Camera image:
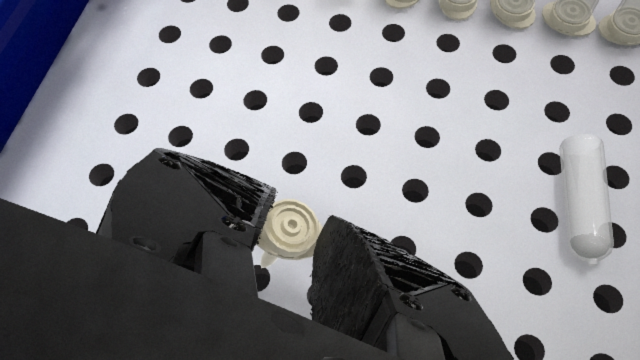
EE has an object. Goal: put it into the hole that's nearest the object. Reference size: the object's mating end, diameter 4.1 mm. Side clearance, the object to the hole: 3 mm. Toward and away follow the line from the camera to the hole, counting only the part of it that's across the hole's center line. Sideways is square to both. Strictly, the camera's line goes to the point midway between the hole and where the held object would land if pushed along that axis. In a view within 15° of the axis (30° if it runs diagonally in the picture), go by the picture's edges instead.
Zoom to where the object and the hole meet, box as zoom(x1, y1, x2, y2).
zoom(180, 220, 300, 340)
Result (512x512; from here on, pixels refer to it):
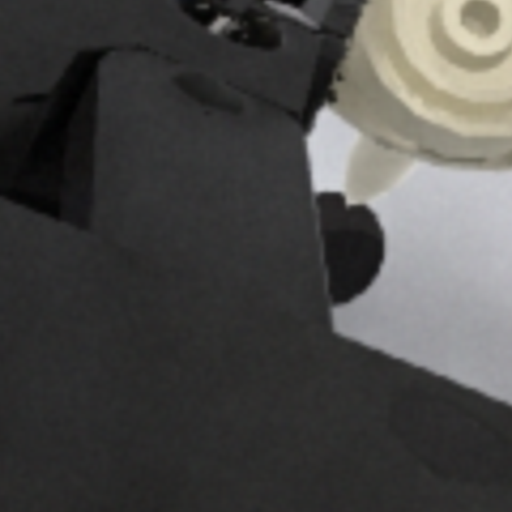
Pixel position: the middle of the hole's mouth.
(325, 249)
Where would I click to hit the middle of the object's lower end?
(347, 205)
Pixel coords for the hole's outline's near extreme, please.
(349, 302)
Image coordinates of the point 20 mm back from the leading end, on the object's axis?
(410, 116)
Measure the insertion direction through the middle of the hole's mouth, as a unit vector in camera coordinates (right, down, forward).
[0.04, 0.43, 0.90]
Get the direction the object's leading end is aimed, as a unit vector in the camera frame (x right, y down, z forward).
[-0.32, 0.46, 0.83]
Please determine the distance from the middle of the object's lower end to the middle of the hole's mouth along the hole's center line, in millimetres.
11.6
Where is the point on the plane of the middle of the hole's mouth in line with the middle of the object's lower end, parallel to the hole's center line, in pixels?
(364, 245)
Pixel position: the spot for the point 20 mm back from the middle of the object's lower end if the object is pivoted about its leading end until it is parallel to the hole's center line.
(312, 125)
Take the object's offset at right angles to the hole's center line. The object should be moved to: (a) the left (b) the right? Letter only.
a
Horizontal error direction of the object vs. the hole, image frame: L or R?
R
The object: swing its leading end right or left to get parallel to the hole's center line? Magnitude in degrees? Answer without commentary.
20 degrees right
